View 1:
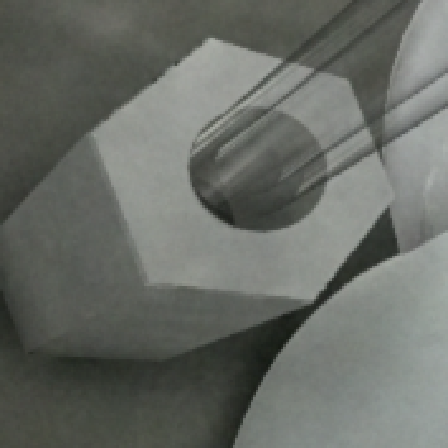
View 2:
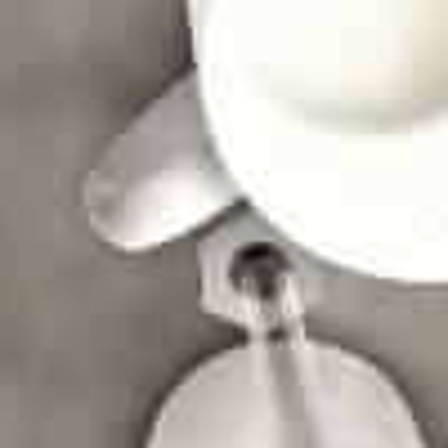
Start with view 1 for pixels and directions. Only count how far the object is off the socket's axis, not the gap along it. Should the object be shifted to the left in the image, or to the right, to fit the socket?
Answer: It should be shifted to the right.
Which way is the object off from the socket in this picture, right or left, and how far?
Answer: Left, 1.7 mm
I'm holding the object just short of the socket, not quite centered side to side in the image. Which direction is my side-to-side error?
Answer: Leftward.
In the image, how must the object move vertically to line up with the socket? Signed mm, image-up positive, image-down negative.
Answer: +0.9 mm
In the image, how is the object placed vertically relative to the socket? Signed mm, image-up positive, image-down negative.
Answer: -0.9 mm
